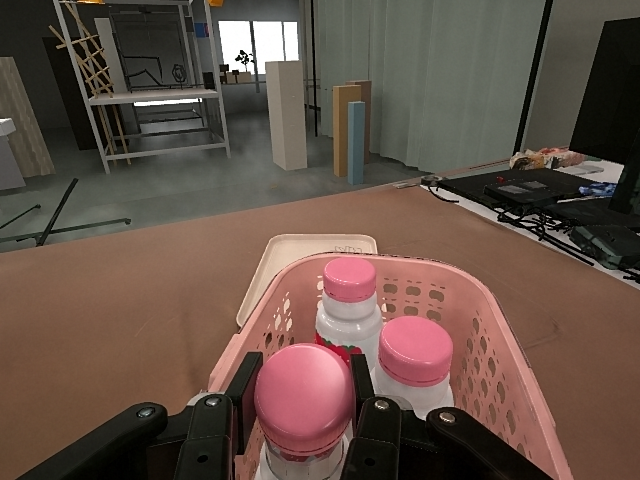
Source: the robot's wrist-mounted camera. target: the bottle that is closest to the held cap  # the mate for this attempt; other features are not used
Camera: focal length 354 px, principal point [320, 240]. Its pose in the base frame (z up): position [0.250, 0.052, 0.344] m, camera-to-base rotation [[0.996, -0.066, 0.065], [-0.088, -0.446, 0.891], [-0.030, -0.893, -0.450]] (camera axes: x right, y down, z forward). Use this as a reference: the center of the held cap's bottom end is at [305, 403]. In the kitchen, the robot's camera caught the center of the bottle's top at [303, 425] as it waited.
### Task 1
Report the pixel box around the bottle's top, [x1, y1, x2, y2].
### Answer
[263, 393, 342, 465]
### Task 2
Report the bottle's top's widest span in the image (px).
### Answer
80 px
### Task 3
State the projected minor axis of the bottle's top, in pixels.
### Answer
71 px
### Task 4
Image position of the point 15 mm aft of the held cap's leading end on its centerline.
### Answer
[303, 385]
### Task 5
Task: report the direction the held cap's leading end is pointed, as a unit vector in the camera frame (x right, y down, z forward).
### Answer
[0.01, 0.76, 0.65]
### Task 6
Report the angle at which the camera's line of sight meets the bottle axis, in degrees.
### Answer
36°
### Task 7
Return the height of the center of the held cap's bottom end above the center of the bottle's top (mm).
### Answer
12 mm
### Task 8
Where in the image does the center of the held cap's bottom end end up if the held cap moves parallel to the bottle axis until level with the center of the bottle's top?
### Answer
[306, 422]
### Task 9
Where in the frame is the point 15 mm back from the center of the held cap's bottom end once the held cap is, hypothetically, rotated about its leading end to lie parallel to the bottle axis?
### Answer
[303, 377]
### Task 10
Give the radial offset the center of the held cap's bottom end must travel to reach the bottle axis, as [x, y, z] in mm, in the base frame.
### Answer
[-1.5, -1.6, 0.0]
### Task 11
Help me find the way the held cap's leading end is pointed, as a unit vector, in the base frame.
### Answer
[0.00, 0.24, -0.97]
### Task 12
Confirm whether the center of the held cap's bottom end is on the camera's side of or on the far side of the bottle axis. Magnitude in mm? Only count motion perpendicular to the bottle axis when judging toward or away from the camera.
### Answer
far side, 2 mm
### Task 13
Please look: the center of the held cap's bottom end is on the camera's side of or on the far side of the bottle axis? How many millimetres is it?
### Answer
far side, 2 mm
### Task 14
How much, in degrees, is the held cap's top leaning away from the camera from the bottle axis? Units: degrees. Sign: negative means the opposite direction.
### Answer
-14
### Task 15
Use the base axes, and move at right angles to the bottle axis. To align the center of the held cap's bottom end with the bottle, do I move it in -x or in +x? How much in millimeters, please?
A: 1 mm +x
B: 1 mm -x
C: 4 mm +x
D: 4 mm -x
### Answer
B
